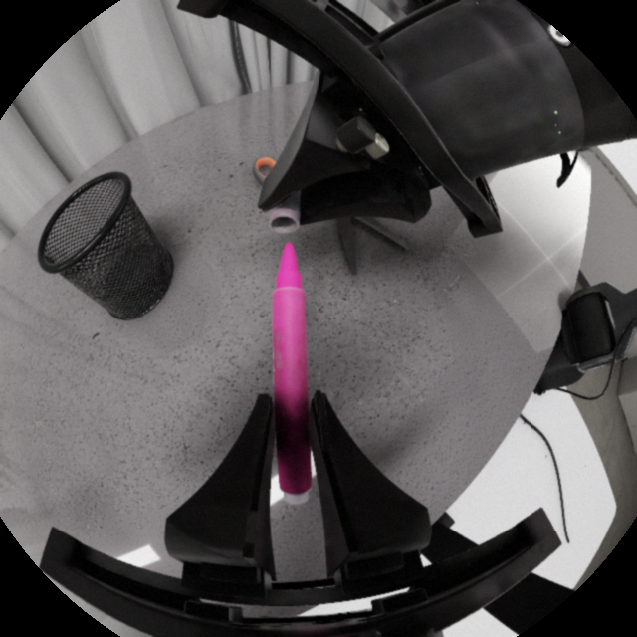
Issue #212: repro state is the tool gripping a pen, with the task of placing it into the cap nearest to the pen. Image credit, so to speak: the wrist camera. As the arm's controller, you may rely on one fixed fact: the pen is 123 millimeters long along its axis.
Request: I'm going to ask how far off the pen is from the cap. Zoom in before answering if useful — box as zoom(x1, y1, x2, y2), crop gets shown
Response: zoom(240, 200, 350, 310)
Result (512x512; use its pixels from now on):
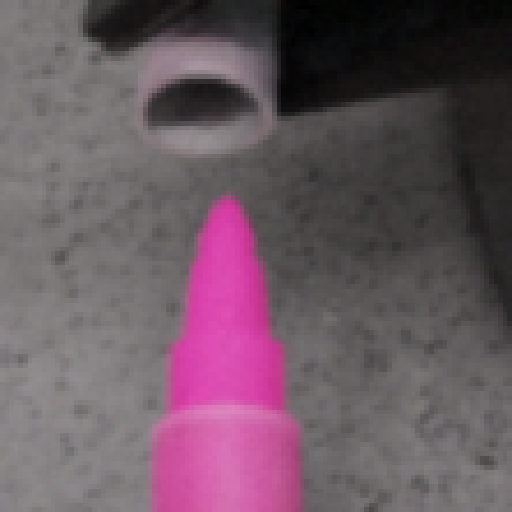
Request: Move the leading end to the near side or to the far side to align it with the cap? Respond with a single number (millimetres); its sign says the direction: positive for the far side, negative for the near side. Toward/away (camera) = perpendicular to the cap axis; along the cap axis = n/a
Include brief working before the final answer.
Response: Leading end at (226, 199), cap at (202, 116)
Gap along the axis ≈ 7.5 mm
Pushed straight in, it lands at (228, 143)
Its miss has a component of 26.3 px to the far side
Scale that way ≈ 5.77 px/mm
Offset = 26.3 / 5.77 = 4.6 mm
Final answer: -4.6
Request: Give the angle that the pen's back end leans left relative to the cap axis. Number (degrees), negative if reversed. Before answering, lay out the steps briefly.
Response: Leading end at (226, 199)
30 mm back along its center line: (226, 475)
If it were straight, that would be at (219, 462)
The difference has a component of 8.0 px right
At about 10.37 px/mm, that's 8.0 / 10.37 = 0.8 mm
Its back end leans asin(0.8 / 30) = 2° that way, so its leading end points left
Final answer: -2
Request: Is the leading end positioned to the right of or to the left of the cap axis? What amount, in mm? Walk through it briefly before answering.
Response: Leading end at (226, 199), cap at (202, 116)
Gap along the axis ≈ 7.5 mm
Pushed straight in, it lands at (228, 143)
Its miss has a component of 27.2 px right
Scale that way ≈ 9.33 px/mm
Offset = 27.2 / 9.33 = 2.9 mm
Final answer: 2.9 mm right
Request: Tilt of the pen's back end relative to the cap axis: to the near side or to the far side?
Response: far side
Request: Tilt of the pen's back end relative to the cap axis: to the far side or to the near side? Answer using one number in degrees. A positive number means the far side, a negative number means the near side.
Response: 8
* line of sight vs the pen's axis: 63°
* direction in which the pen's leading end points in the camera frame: [-0.03, -0.98, 0.18]
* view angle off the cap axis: 51°
